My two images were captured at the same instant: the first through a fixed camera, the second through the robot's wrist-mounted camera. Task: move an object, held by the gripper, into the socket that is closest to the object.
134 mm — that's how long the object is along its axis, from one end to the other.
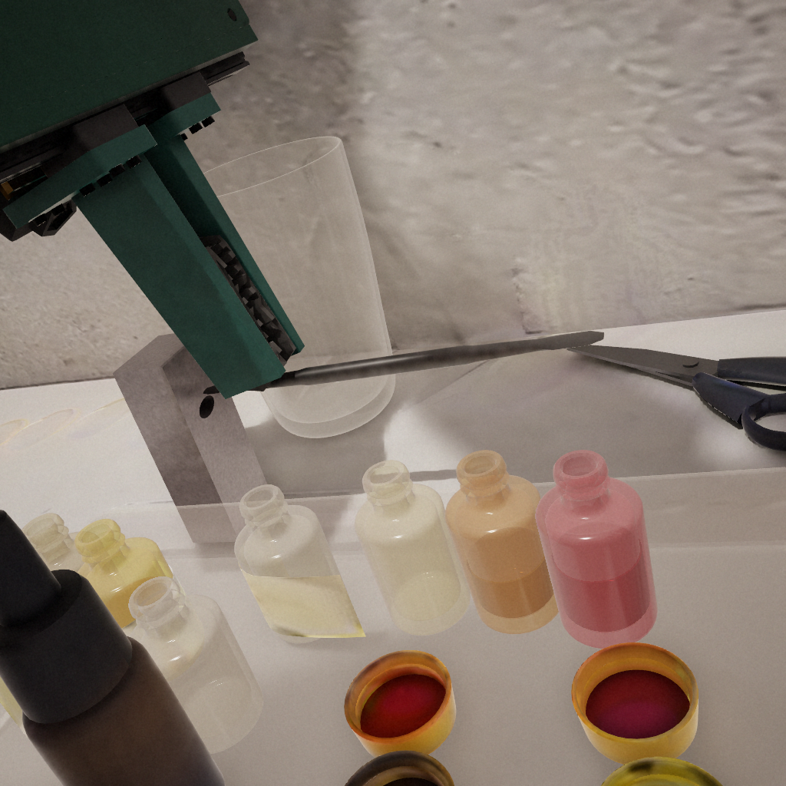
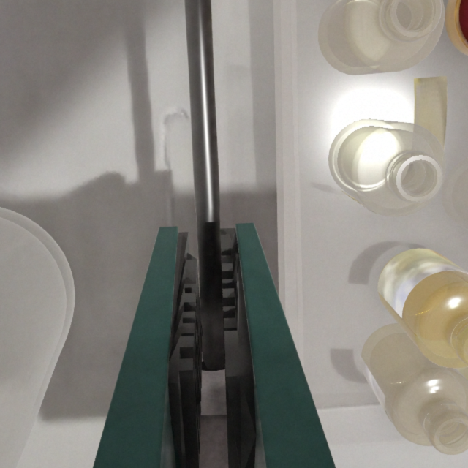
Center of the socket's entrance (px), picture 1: (206, 406)
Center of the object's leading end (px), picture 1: (205, 390)
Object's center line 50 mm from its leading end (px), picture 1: (334, 372)
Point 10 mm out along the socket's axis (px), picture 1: (231, 404)
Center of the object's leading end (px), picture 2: (215, 368)
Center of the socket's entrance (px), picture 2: (216, 364)
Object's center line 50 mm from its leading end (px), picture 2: (205, 160)
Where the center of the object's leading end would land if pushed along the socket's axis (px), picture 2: (215, 377)
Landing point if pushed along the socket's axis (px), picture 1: (199, 391)

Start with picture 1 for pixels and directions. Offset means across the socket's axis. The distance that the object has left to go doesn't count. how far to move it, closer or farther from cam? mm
farther, 2.9 mm

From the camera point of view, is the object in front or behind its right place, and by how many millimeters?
In front, 2.9 mm

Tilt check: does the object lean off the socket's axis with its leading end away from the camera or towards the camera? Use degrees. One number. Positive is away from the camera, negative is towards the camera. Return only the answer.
1

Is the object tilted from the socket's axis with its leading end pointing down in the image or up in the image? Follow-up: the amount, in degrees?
Down, 1°

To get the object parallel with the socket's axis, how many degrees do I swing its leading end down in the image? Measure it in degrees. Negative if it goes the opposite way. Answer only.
-1
